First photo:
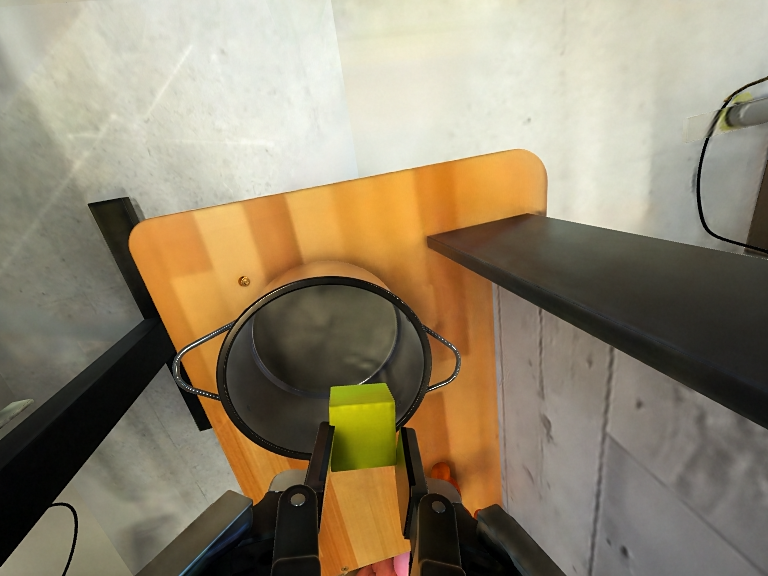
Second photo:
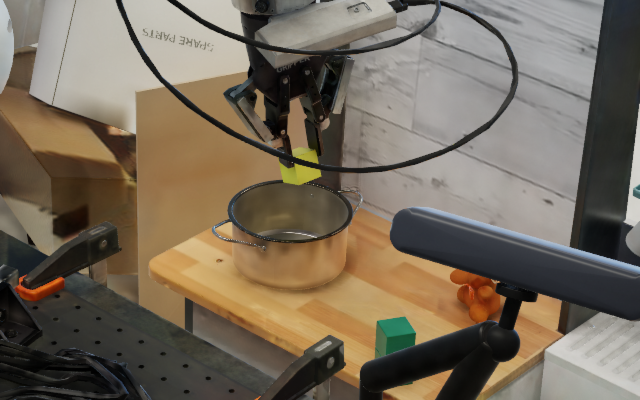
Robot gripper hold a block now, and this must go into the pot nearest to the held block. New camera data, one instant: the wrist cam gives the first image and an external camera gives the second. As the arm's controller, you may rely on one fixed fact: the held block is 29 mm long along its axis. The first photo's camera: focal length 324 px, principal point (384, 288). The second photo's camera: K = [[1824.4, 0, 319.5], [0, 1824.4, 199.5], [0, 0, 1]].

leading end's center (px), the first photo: (359, 411)
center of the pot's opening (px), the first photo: (330, 378)
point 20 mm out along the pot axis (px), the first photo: (332, 399)
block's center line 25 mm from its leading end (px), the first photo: (362, 432)
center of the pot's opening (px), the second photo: (290, 209)
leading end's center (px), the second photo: (302, 179)
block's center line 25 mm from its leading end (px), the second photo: (297, 156)
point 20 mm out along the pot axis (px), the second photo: (290, 192)
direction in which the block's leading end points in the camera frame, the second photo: [0.20, 0.94, 0.27]
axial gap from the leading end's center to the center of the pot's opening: 31 mm
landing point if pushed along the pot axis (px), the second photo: (301, 206)
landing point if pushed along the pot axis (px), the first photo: (353, 377)
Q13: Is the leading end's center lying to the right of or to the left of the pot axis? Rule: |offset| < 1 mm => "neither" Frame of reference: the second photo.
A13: right
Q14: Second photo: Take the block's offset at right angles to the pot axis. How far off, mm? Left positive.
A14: -11 mm
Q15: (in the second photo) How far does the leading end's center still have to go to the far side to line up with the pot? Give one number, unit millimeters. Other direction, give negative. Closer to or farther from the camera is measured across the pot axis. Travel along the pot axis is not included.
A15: -8
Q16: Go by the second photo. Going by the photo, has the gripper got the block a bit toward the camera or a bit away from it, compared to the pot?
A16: A bit away from the camera, 8 mm.
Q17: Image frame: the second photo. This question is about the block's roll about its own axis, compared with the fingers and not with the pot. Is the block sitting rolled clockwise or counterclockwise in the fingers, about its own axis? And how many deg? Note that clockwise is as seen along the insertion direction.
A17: counterclockwise, 8 degrees
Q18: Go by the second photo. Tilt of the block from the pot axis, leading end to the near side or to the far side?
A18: near side
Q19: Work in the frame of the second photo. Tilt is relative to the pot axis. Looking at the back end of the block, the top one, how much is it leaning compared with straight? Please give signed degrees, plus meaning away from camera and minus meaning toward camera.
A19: +14°
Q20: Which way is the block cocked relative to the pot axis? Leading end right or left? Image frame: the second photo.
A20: right
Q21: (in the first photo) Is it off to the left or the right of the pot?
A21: right
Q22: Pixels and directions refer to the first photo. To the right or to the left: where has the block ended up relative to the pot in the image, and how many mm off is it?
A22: To the right, 14 mm
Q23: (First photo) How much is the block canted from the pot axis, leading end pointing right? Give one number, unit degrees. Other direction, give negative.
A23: 1
